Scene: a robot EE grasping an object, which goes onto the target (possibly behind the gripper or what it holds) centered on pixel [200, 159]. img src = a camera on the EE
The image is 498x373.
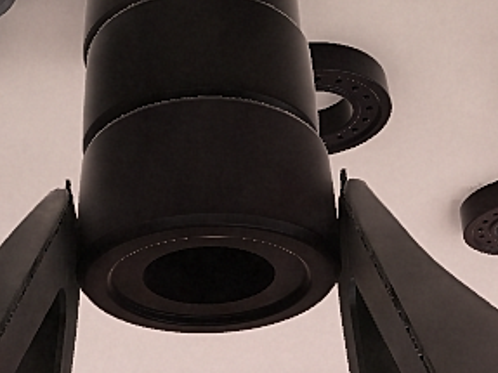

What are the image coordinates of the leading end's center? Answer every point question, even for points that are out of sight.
[205, 165]
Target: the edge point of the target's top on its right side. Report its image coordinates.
[317, 156]
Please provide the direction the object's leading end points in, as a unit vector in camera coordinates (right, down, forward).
[-0.02, -0.78, 0.62]
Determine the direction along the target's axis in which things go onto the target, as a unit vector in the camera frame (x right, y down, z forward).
[-0.02, -0.80, 0.60]
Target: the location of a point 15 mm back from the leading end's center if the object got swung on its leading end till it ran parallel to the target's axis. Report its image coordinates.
[207, 241]
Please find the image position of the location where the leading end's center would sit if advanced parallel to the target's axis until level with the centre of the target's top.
[204, 149]
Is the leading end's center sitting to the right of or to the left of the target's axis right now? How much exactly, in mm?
0.8 mm right
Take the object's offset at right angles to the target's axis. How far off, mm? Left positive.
-0.8 mm
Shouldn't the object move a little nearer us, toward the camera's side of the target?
No
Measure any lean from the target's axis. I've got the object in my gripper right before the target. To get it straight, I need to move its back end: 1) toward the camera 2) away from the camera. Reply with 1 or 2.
2
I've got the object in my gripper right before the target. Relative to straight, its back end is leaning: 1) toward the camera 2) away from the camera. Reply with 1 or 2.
1
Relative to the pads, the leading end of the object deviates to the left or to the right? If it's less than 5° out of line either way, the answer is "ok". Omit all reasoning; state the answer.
ok
